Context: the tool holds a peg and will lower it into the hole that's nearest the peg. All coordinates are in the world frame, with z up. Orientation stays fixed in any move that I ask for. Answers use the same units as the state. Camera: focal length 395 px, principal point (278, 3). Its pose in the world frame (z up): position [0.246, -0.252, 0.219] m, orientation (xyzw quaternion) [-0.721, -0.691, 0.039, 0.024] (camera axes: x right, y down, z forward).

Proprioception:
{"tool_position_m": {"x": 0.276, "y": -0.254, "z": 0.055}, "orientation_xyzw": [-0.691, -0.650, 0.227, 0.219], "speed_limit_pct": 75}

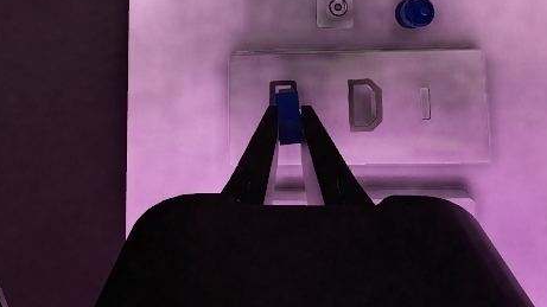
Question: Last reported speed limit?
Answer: 75%
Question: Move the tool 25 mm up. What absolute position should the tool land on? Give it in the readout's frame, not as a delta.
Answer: {"x": 0.276, "y": -0.254, "z": 0.080}
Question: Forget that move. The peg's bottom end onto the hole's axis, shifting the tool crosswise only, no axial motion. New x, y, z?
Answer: {"x": 0.276, "y": -0.256, "z": 0.055}
